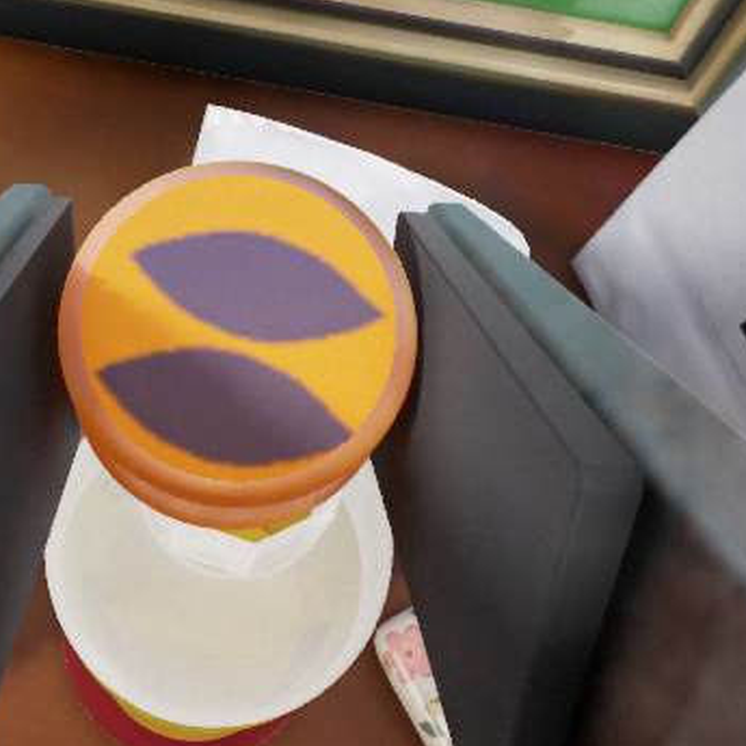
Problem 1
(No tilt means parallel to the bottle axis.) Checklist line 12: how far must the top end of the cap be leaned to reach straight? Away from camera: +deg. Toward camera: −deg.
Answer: 10°
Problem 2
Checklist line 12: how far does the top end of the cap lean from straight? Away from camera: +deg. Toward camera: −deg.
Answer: -10°
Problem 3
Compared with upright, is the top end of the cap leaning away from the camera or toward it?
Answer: toward
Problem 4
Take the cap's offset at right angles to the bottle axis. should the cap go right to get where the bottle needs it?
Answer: yes
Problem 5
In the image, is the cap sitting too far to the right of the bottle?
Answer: No
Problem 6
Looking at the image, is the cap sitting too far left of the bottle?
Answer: Yes
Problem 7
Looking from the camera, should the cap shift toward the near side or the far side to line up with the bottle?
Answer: Near side
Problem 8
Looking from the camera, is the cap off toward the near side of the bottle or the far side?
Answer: Far side
